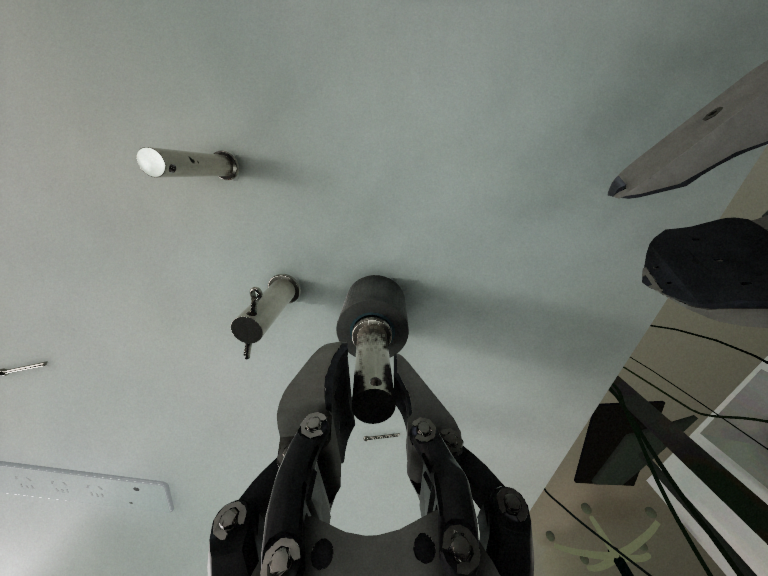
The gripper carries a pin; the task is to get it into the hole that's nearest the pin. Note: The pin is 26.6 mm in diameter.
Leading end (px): (371, 334)
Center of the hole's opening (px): (372, 332)
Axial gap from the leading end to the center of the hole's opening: 6 mm
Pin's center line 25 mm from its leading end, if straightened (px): (369, 358)
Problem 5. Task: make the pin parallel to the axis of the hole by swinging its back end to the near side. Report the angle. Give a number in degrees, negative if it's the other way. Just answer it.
-5
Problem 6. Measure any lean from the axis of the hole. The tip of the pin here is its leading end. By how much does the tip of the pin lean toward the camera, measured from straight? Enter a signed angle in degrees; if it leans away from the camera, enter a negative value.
-5°
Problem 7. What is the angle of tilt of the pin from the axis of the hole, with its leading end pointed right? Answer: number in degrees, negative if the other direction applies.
-4
